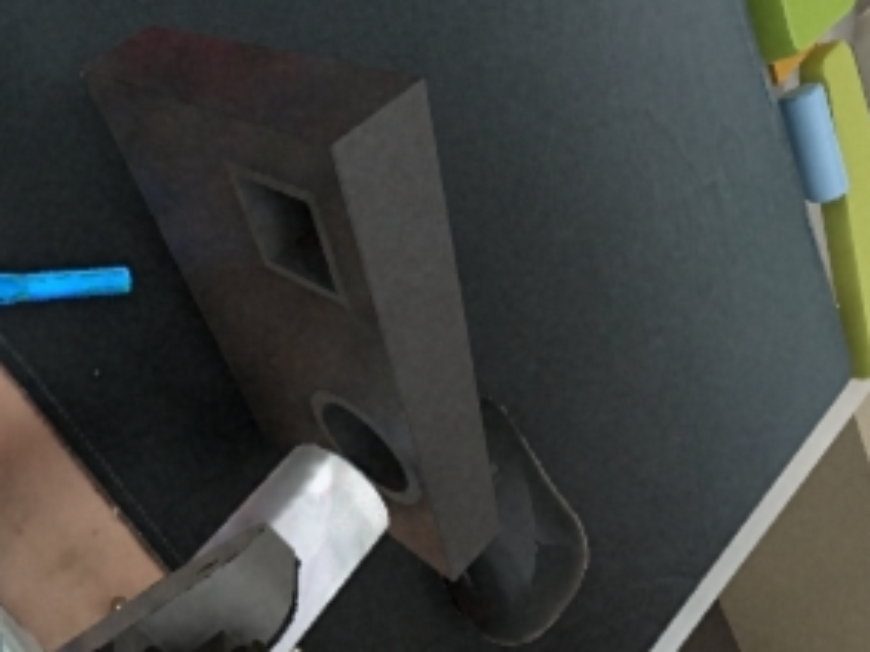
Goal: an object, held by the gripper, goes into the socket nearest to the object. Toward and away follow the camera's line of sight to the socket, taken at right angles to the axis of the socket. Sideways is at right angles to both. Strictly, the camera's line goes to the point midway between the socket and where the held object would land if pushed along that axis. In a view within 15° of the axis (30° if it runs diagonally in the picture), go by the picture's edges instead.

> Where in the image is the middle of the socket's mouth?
(363, 448)

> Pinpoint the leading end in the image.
(344, 481)

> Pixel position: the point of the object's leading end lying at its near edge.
(360, 465)

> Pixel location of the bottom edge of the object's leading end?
(385, 519)

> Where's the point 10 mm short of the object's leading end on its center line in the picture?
(320, 509)

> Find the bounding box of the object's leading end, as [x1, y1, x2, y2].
[301, 440, 388, 521]

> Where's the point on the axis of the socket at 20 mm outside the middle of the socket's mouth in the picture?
(310, 498)

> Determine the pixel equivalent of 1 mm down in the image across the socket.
3.8

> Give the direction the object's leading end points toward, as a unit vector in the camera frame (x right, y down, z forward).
[0.63, -0.62, 0.47]

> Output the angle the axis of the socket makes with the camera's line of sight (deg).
72

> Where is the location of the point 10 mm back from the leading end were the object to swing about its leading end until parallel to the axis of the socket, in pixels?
(316, 508)

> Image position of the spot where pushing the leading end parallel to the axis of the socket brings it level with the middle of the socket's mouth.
(374, 452)

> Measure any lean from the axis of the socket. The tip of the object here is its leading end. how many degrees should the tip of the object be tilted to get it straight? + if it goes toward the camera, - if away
+8°

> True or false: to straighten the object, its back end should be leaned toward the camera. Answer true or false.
false

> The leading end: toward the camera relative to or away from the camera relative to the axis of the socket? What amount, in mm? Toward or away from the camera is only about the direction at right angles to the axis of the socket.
Hard to tell from this view: somewhere between 14.0 mm toward and 2.0 mm toward. I'd look again from closer, or from another side.

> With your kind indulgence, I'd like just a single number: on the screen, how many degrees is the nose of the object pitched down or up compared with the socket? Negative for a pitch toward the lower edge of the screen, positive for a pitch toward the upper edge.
+5°
